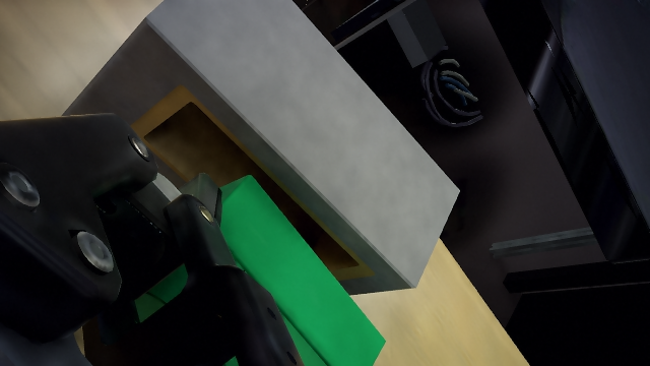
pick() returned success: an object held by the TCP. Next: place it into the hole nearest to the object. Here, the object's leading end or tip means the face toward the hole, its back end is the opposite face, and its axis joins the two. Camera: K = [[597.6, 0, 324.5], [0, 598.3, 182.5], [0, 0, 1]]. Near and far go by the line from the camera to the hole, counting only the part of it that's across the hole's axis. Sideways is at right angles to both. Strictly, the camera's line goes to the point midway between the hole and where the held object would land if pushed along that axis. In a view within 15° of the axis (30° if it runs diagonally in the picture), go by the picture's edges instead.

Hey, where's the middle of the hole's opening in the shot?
[250, 200]

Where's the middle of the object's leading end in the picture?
[288, 269]

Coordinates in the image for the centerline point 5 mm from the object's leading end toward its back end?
[279, 281]

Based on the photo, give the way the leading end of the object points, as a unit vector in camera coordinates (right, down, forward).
[0.49, -0.60, 0.63]

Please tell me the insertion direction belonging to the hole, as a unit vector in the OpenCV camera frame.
[0.45, -0.71, 0.55]

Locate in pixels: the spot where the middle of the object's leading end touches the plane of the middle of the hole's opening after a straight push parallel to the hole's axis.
[300, 249]

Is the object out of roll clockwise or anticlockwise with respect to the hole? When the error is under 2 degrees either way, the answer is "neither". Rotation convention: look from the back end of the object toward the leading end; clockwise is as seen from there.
neither

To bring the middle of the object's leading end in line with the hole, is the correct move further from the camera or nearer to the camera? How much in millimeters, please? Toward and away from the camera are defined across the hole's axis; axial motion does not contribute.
nearer, 8.4 mm

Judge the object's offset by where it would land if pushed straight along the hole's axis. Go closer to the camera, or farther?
Closer.

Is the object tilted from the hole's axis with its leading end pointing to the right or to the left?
right

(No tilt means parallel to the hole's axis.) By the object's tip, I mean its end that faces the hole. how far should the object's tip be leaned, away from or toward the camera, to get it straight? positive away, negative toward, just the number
-6°

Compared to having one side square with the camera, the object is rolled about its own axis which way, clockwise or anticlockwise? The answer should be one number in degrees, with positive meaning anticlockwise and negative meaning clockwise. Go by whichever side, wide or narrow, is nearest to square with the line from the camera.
-23

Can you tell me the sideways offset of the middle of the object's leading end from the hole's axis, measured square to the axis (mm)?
21.8 mm
